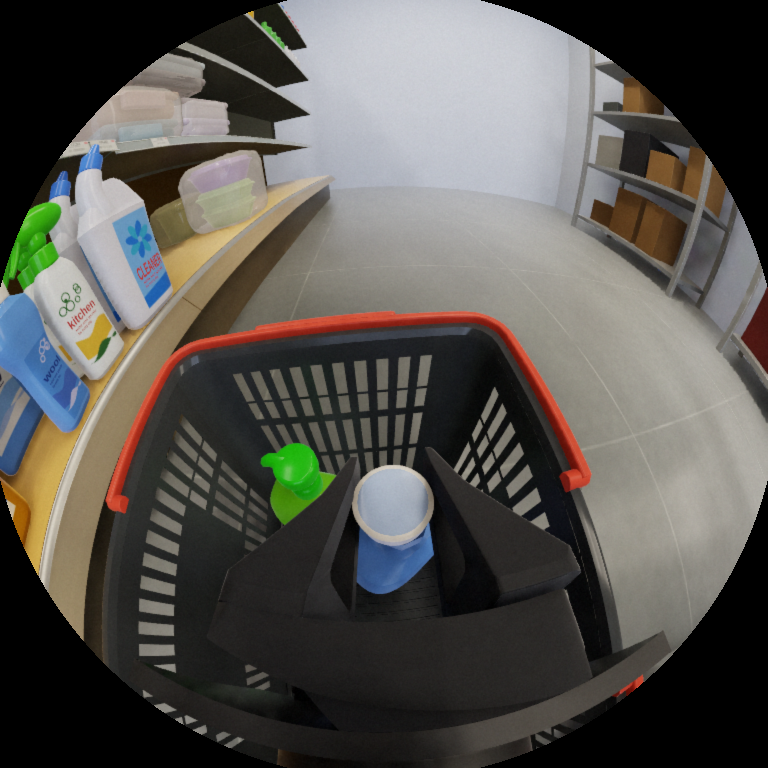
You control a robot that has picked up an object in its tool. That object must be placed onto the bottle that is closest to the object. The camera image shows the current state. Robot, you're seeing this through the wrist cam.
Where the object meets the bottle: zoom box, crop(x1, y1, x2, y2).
crop(350, 480, 470, 600)
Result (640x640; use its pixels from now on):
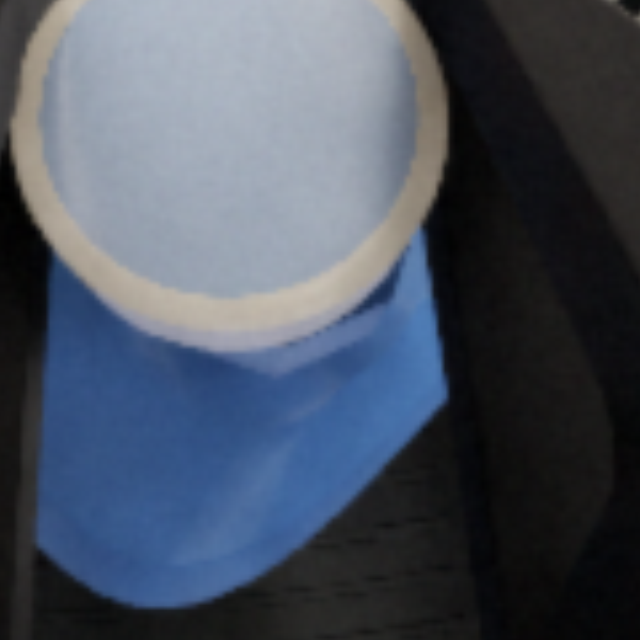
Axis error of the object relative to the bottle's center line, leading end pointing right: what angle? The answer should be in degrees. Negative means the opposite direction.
1
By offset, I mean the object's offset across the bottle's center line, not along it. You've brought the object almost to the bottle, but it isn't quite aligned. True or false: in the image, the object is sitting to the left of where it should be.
True
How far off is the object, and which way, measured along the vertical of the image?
2.1 mm toward the top
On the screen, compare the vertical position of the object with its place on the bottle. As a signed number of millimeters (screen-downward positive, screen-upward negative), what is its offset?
-2.1 mm
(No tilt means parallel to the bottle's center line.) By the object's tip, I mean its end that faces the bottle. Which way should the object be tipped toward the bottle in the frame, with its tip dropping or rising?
dropping
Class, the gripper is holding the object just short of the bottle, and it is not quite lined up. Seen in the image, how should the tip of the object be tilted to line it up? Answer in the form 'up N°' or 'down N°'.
down 5°
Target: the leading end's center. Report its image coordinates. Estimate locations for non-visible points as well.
(232, 173)
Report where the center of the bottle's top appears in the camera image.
(277, 204)
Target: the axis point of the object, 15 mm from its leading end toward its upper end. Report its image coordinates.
(230, 133)
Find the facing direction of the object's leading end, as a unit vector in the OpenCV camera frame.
[0.04, 0.62, 0.79]
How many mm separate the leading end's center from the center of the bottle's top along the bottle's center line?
Unclear from nearly end-on: probably 0 to 7 mm. A side view would help.
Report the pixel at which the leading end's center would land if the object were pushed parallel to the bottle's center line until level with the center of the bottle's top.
(232, 182)
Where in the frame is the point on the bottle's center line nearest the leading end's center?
(279, 196)
